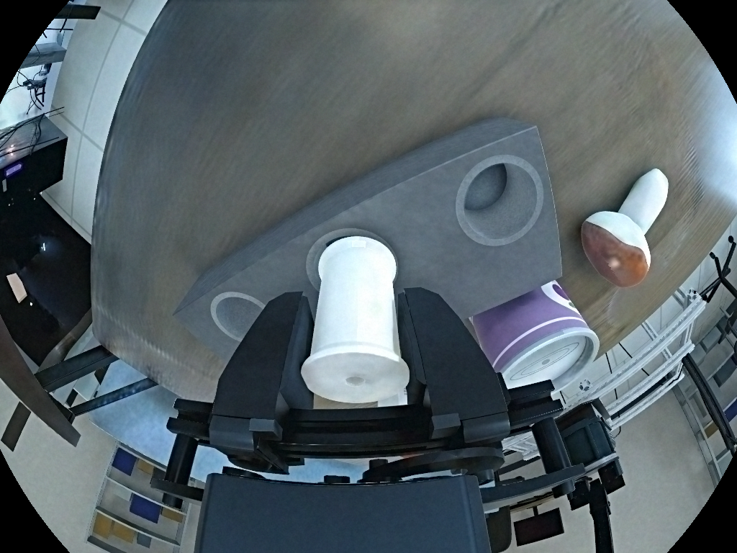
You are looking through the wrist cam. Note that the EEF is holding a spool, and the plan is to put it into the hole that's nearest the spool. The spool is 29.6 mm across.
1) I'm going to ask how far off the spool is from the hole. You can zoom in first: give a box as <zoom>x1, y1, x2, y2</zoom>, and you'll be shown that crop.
<zoom>220, 150, 480, 410</zoom>
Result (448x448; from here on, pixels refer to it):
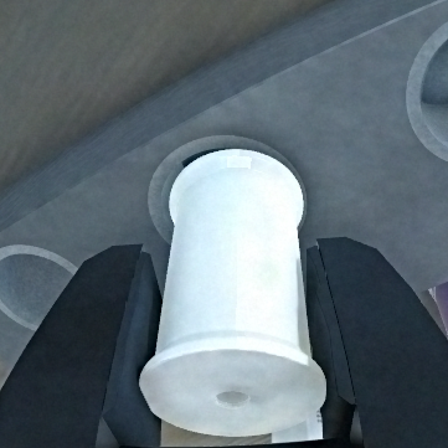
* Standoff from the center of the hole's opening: 3.0 mm
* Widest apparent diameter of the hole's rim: 133 px
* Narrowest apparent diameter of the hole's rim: 109 px
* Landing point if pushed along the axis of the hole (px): [236, 197]
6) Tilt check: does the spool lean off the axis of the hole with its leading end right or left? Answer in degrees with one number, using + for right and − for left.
-2
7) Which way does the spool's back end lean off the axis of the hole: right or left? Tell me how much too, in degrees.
2 degrees right
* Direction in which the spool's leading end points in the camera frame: [-0.02, -0.65, 0.76]
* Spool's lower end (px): [236, 204]
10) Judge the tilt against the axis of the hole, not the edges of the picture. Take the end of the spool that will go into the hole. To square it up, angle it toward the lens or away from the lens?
Away from the lens
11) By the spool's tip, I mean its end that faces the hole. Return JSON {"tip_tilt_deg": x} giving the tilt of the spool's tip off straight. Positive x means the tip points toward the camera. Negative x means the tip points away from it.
{"tip_tilt_deg": 5}
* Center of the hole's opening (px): [226, 207]
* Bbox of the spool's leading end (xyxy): [170, 148, 302, 252]
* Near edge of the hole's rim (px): [231, 148]
